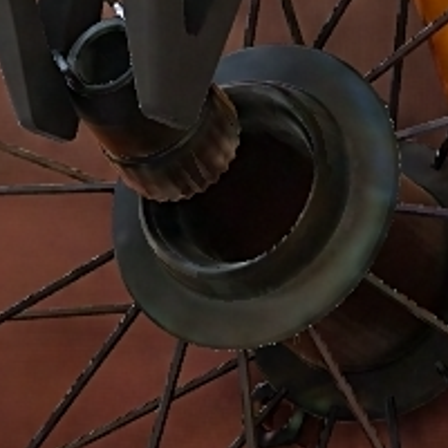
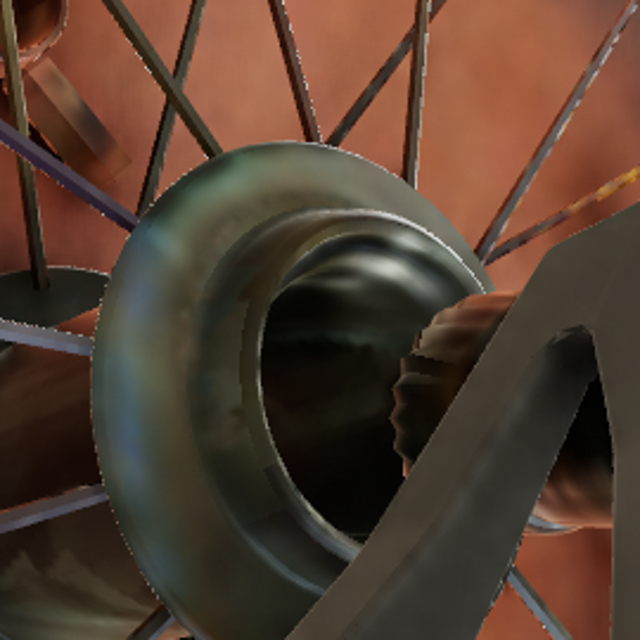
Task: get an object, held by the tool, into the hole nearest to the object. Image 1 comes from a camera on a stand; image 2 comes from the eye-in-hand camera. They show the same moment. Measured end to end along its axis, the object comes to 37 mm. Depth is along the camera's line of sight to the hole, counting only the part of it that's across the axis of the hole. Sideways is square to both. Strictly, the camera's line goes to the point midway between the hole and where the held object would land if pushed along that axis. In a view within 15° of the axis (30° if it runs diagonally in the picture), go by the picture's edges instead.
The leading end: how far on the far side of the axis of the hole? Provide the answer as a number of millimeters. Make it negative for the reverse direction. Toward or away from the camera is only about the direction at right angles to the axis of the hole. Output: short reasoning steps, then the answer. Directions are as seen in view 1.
View 1: leading end at (186, 151), hole at (229, 177)
View 2: leading end at (475, 412), hole at (397, 384)
Let g be the gap along the axis, d the offset away from view 1's camera, and s the offset downward in view 1
s ≈ 0.7 mm
In view 1 it looks 9.0 mm out along the axis: 0.57 g + 0.82 d = 9.0
In view 2 it looks 5.1 mm across the axis (down is positive): 0.98 d - 0.18 s = 5.1
Solving: g = 8.1 mm, d = 5.3 mm
Answer: 5.3
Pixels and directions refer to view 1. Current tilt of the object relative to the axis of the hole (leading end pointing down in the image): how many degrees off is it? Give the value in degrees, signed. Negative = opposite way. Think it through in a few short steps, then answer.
Leading end at (186, 151)
30 mm back along its center line: (109, 58)
If it were straight, that would be at (103, 92)
The difference has a component of 31.2 px up in the image
At about 5.8 px/mm, that's 31.2 / 5.8 = 5.4 mm
Its tail end leans asin(5.4 / 30) = 10° that way, so its leading end points down in the image
Answer: 10
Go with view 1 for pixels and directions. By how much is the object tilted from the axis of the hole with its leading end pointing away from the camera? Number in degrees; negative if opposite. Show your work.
If it were straight, the object would be seen about 36° from end-on
It's seen about 44° from end-on
Its tail end leans 44 - 36 = 8° away from the camera, so its leading end points toward the camera
Answer: -8
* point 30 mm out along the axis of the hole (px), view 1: (148, 120)
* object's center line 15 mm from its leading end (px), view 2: (574, 409)
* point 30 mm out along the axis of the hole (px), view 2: (611, 313)
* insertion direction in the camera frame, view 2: [-0.76, 0.33, 0.56]
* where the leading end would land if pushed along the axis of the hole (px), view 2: (422, 428)
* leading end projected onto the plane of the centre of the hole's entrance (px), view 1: (207, 166)
